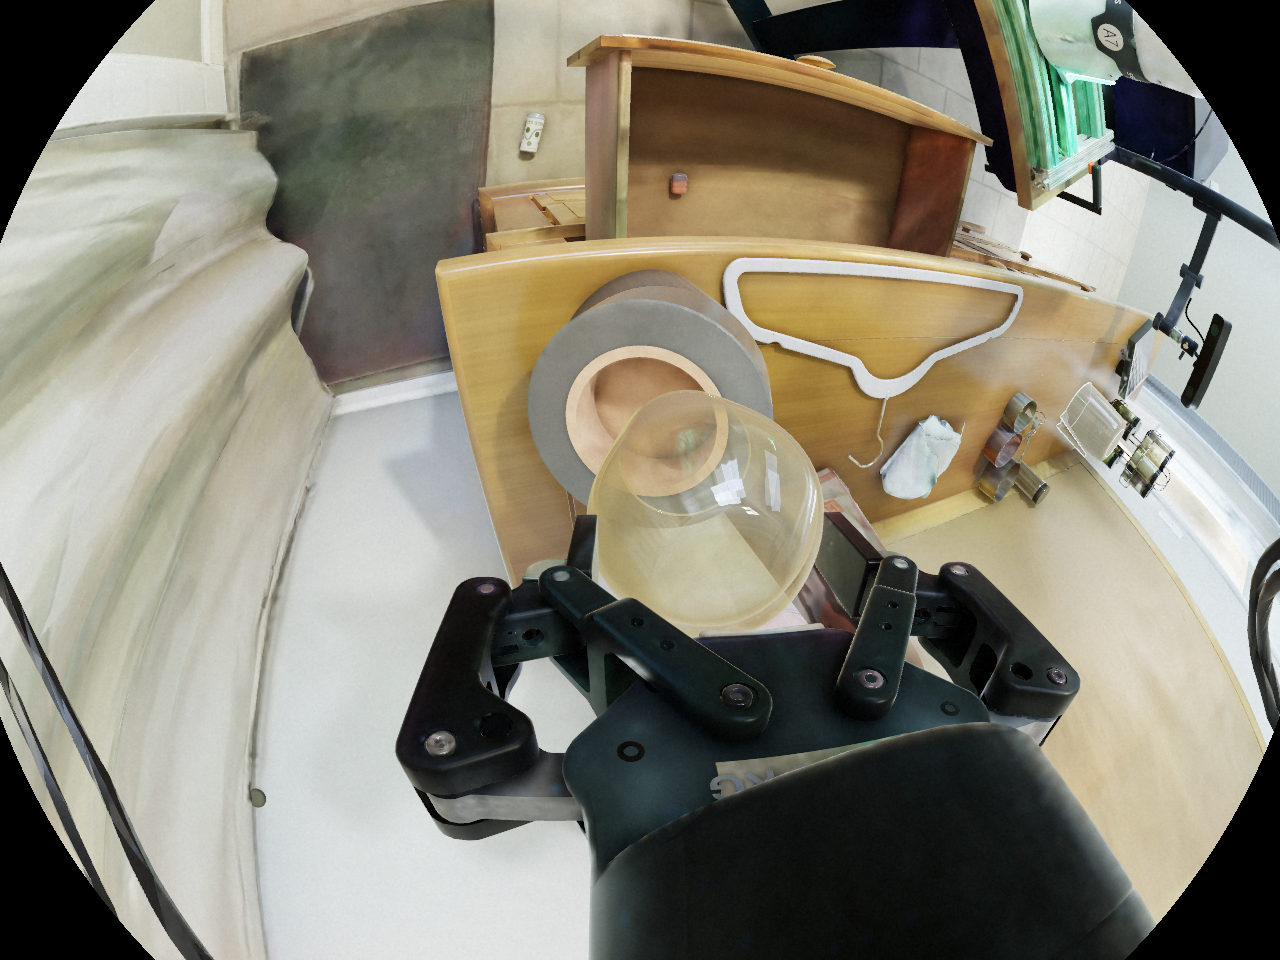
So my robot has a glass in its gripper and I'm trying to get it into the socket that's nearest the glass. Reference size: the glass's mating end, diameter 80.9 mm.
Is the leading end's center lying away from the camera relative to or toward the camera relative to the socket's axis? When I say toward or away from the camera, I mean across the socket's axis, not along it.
Toward
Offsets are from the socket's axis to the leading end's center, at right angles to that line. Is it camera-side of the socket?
Yes.
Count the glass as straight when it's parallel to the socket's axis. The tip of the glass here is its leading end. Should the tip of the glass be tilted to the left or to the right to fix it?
The tip should be tilted to the right.
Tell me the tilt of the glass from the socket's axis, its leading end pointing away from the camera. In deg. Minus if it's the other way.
12
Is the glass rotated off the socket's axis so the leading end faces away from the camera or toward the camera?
Away
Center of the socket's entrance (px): (644, 426)
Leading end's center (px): (685, 455)
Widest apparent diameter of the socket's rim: 143 px
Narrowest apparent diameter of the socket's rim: 127 px
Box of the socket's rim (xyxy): [576, 357, 716, 487]
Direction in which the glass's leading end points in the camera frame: [-0.03, -0.40, 0.92]
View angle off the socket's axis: 28°
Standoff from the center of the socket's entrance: 34.7 mm
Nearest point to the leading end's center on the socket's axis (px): (631, 454)
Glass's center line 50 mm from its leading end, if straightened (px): (669, 511)
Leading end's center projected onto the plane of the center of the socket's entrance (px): (692, 427)
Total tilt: 16°
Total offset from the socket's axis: 28.4 mm
